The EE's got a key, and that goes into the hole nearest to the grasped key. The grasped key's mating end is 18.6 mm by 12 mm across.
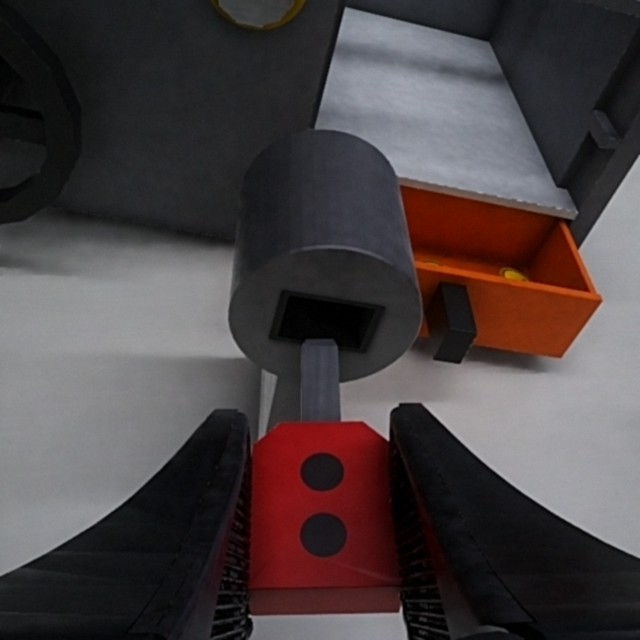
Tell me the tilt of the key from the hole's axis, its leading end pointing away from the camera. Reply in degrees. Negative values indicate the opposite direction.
-1.9
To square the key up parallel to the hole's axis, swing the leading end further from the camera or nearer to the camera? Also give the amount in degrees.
Further, 1.9°
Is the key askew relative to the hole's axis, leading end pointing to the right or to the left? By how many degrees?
Right, 0.6°
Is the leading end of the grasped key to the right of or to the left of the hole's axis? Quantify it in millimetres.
Left, 2 mm
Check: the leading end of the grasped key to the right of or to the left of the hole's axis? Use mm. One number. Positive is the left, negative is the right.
2
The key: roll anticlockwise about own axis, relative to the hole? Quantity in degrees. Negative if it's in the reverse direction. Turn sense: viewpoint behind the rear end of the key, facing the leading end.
14.3
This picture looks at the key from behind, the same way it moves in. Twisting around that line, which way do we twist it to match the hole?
Clockwise.
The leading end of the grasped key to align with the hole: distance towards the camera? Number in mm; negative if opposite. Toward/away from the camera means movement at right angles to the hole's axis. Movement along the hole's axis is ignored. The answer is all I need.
-2
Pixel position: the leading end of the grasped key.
[319, 340]
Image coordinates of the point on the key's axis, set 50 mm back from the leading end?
[323, 555]
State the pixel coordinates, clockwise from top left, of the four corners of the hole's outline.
[289, 295], [376, 309], [359, 348], [277, 336]
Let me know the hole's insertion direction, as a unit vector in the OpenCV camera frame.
[-0.03, -0.71, 0.71]
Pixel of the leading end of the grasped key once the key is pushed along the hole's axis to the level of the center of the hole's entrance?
[318, 317]
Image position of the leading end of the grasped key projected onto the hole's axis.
[326, 346]
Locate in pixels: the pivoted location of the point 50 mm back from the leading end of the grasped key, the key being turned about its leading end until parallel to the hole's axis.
[326, 550]
